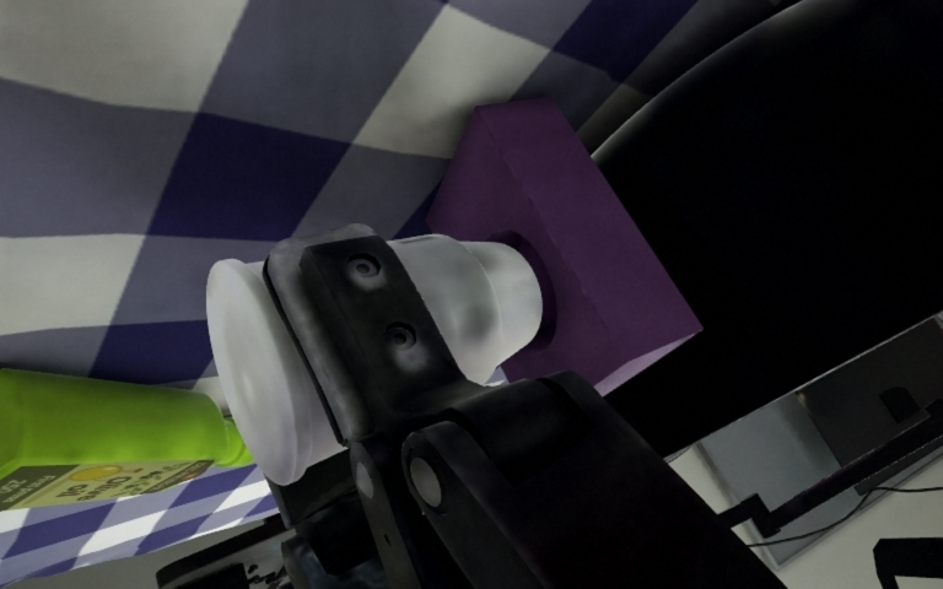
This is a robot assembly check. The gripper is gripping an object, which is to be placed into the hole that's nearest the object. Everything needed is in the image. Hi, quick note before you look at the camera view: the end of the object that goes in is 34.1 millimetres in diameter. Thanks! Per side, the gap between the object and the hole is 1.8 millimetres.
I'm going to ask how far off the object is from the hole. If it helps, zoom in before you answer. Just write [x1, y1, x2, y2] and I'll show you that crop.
[130, 0, 710, 580]
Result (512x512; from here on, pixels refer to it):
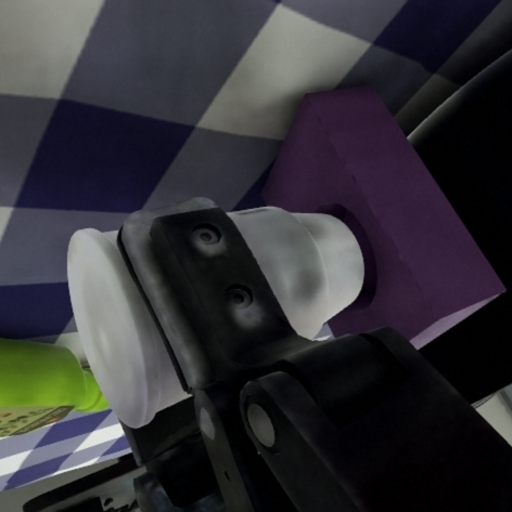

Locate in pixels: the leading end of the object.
(333, 259)

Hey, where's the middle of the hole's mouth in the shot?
(339, 258)

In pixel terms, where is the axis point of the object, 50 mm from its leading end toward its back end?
(185, 305)

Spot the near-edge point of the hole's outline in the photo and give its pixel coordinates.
(372, 248)

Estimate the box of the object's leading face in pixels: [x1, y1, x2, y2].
[304, 214, 367, 304]

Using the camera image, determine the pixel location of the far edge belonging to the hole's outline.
(312, 267)

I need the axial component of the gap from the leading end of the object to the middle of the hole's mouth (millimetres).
8.6 mm

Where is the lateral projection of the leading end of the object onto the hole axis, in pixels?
(318, 265)

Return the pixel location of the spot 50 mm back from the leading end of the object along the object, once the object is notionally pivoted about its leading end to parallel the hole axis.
(176, 308)

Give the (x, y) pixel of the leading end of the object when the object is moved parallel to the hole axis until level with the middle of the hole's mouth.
(356, 252)

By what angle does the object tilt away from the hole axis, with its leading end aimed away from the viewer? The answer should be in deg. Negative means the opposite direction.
8

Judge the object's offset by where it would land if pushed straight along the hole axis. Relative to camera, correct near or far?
Far

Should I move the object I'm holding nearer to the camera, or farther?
I should move it farther.
